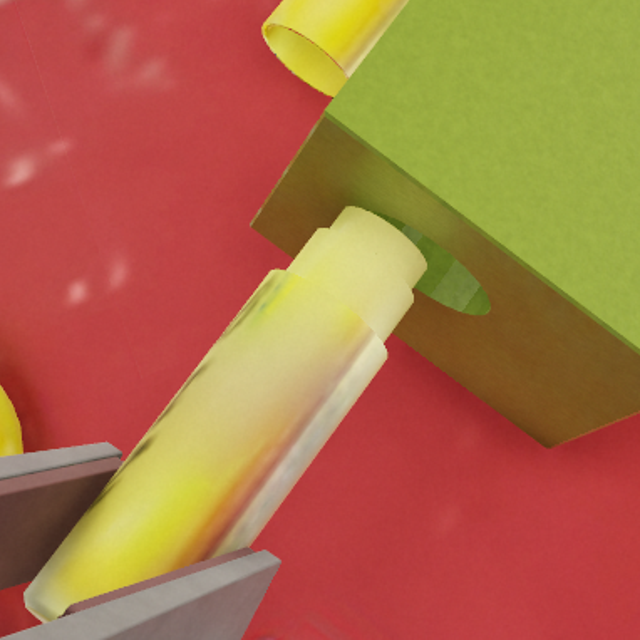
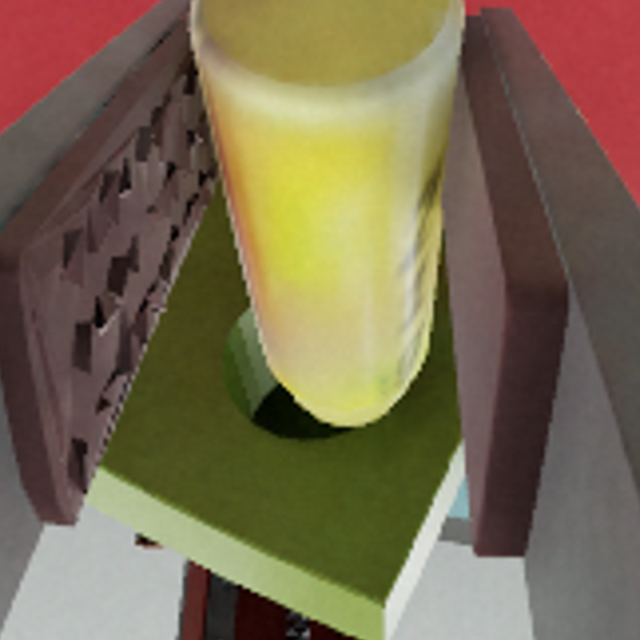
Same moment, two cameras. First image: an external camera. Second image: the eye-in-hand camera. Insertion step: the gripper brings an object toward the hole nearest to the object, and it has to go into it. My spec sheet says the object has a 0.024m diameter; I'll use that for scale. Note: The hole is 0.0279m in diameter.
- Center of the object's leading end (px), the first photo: (385, 239)
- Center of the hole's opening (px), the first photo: (421, 263)
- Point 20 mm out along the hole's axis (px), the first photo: (353, 357)
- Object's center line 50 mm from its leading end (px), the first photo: (206, 478)
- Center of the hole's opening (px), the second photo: (307, 360)
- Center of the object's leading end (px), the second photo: (348, 376)
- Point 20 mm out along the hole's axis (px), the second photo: (298, 302)
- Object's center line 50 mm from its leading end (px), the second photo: (336, 204)
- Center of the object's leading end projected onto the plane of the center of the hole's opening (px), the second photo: (348, 377)
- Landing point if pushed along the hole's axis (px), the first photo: (386, 237)

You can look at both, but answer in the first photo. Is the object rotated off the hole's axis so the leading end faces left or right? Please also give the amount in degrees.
0°

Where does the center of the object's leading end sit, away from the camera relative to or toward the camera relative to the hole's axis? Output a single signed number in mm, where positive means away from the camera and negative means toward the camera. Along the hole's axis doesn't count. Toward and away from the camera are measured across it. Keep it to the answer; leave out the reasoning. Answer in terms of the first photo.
0

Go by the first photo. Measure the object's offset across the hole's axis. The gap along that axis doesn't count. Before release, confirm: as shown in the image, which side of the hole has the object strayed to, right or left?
Left

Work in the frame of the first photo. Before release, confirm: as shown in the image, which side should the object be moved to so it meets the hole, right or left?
Right
